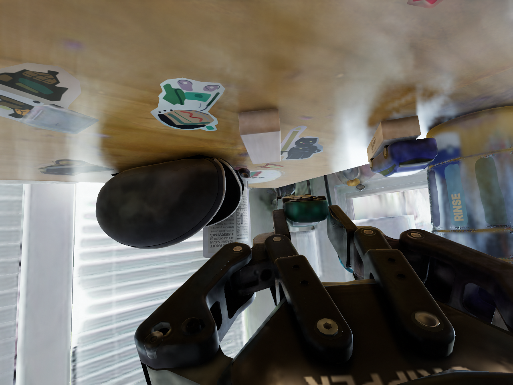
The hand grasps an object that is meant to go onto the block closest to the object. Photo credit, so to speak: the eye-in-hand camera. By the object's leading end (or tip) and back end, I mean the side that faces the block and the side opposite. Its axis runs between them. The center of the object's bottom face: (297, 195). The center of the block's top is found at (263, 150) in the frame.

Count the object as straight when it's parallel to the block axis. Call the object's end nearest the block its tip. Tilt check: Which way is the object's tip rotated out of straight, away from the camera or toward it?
The tip is rotated 8° toward the camera.
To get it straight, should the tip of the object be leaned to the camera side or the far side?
Lean it 8° to the far side.
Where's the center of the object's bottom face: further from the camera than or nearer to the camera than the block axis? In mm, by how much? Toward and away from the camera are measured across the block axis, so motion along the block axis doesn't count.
Can't tell exactly from this view: somewhere between 10 mm nearer and 1 mm further. I'd look again from closer, or from another side.
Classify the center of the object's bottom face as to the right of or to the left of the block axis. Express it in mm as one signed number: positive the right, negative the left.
21
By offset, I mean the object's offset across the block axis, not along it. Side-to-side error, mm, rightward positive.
21 mm
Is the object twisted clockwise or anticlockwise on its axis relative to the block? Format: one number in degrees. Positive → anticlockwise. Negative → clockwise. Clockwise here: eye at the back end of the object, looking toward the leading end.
-5
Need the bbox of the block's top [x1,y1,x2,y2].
[239, 130, 281, 164]
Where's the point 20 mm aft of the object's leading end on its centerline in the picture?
(300, 223)
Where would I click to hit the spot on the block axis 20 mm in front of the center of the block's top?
(266, 177)
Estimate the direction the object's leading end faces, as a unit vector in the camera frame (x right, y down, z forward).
[-0.07, -1.00, -0.01]
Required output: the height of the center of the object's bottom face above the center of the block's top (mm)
35 mm
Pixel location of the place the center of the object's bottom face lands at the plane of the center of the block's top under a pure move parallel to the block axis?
(293, 147)
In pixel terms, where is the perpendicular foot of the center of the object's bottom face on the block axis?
(267, 198)
